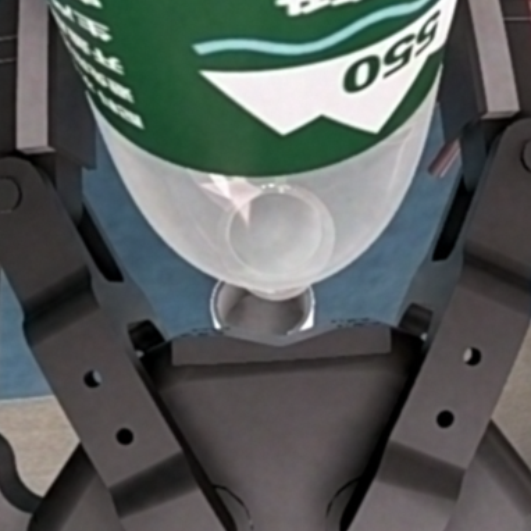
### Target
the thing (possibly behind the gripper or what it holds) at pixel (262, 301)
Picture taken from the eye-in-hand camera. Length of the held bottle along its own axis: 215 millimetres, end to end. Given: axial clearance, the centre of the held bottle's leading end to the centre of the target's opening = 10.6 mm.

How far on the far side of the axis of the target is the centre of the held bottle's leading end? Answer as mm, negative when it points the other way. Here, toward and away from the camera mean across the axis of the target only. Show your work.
Leading end at (277, 259), target at (262, 301)
Gap along the axis ≈ 10.6 mm
Pushed straight in, it lands at (278, 279)
Its miss has a component of 20.8 px away from the camera
Scale that way ≈ 2.68 px/mm
Offset = 20.8 / 2.68 = 7.8 mm
=> 7.8

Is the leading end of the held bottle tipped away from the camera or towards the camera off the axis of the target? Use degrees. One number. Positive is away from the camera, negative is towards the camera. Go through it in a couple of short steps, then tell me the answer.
If it were straight, the held bottle would be seen about 36° from end-on
It's seen about 23° from end-on
Its rear end leans 36 - 23 = 13° towards the camera, so its leading end points away from the camera
=> 13
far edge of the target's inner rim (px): (260, 264)
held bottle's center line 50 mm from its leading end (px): (271, 175)
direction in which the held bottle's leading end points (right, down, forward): [0.14, 0.48, 0.87]
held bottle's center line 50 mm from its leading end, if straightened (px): (269, 139)
